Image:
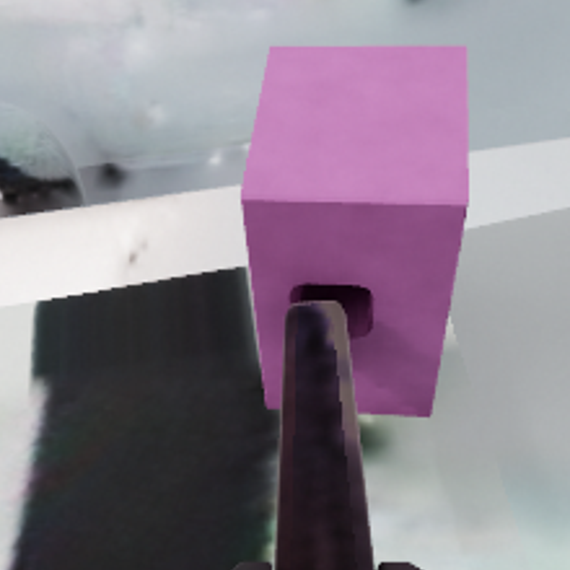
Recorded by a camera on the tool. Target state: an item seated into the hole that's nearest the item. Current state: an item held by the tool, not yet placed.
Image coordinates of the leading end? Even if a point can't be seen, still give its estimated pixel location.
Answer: [315, 320]
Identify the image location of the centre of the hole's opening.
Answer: [331, 311]
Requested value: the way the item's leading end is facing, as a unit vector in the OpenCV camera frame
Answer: [0.03, -0.73, 0.68]
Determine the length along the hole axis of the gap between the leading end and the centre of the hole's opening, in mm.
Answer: 2.1 mm
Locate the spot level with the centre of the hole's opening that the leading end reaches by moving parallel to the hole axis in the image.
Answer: [316, 311]
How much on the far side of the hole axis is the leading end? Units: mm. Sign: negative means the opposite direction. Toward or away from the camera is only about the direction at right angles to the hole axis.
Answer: +0.4
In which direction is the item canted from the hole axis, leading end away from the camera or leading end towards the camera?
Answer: Away
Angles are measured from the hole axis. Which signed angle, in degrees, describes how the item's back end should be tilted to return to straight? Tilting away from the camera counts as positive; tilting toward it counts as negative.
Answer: +11.4°
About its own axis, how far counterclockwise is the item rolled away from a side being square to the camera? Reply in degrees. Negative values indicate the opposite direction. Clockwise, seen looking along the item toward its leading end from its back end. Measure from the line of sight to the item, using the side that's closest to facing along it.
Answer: +1.7
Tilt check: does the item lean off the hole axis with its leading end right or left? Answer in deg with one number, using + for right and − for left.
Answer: -5.5
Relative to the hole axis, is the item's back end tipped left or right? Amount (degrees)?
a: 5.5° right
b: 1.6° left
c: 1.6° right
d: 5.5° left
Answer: a
